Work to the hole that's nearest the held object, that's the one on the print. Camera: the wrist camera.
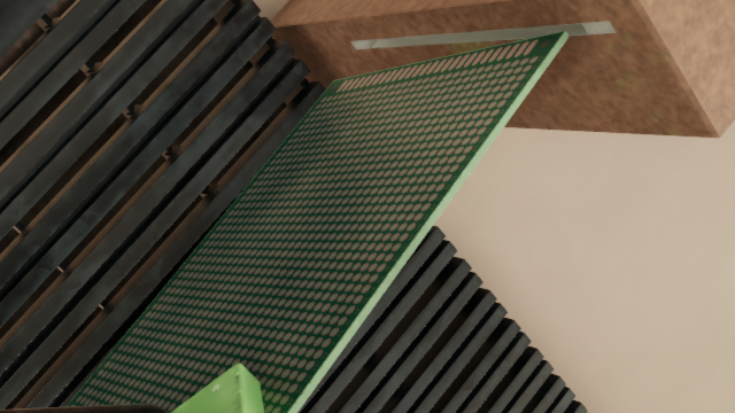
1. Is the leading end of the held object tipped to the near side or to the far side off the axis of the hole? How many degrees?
8 deg to the far side
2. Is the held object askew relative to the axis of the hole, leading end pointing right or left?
Left
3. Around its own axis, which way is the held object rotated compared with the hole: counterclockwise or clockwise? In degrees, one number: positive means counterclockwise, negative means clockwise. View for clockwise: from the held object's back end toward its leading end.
1
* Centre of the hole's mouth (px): [460, 37]
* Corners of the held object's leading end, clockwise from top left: [333, 80], [566, 30], [570, 36], [337, 84]
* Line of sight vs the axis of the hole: 62 deg
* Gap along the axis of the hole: 8.8 mm
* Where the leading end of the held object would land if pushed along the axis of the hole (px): [458, 35]
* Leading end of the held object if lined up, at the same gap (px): [437, 63]
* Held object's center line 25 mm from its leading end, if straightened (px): [368, 137]
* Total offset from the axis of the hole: 0.8 mm
